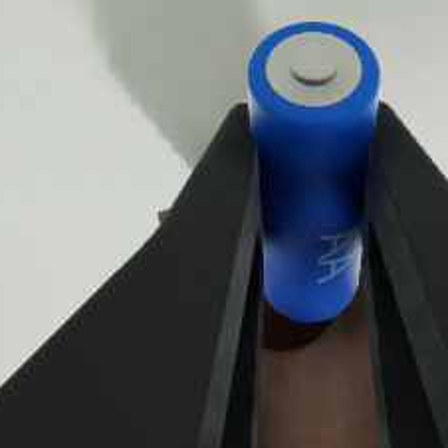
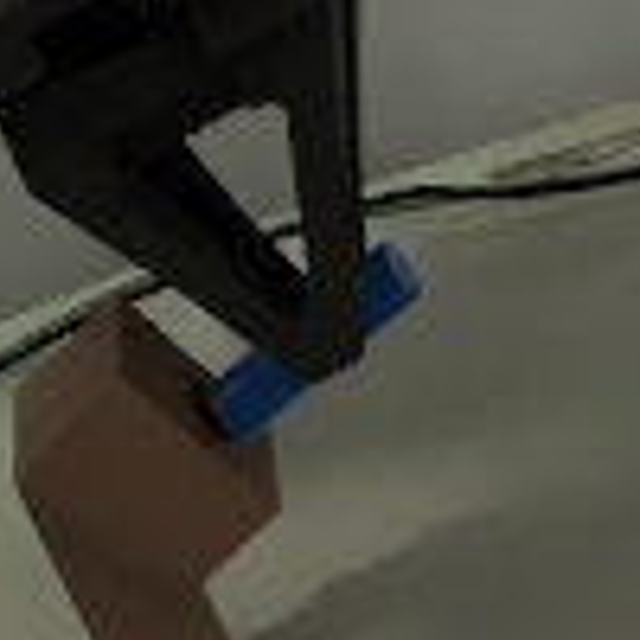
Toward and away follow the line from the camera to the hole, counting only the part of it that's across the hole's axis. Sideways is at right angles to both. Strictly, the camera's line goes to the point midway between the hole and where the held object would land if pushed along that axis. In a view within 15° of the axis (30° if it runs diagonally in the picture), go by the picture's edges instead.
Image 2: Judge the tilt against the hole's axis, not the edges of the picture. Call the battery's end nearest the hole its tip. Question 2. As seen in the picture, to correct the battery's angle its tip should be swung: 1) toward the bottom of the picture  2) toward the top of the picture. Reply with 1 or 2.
1

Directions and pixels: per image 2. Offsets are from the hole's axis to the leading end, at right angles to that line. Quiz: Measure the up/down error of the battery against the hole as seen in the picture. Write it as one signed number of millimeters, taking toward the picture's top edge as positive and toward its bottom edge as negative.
-2.6 mm

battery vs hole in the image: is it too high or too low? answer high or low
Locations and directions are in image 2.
low

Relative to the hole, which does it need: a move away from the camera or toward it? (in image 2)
away

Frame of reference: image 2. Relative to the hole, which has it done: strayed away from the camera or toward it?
toward
